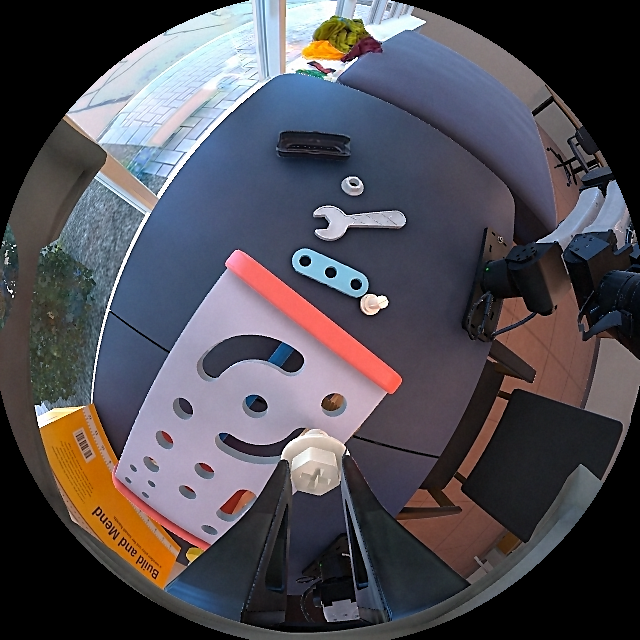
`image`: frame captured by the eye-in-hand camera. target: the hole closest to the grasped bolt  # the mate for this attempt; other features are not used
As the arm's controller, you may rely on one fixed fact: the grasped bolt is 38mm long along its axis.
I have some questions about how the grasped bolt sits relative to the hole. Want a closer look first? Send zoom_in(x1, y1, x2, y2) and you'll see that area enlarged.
zoom_in(240, 380, 370, 510)
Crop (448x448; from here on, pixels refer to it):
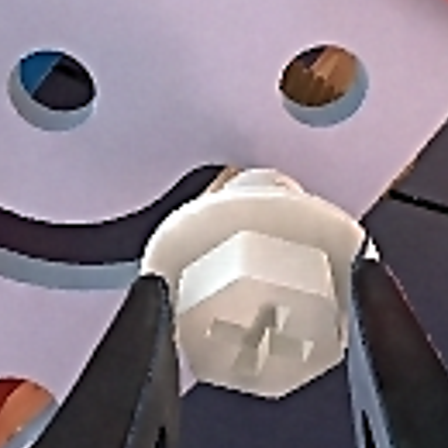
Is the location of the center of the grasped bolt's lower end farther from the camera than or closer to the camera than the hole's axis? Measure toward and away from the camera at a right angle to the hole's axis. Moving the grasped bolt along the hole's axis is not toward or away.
Farther
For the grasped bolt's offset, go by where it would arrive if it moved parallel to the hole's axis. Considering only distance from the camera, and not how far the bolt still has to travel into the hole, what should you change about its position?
Move it closer to the camera
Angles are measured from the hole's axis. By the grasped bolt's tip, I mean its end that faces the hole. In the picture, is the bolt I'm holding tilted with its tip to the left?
No
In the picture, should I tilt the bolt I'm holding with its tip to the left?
Yes
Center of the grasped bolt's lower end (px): (260, 198)
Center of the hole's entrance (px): (323, 87)
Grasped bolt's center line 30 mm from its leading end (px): (257, 305)
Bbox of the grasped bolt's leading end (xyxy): [221, 165, 298, 229]
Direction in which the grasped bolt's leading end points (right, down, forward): [-0.01, -0.01, 1.00]
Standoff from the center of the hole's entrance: 9.1 mm
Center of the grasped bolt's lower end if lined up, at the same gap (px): (332, 107)
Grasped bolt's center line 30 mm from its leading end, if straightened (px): (277, 303)
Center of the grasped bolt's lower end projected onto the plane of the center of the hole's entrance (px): (256, 173)
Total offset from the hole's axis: 20.4 mm
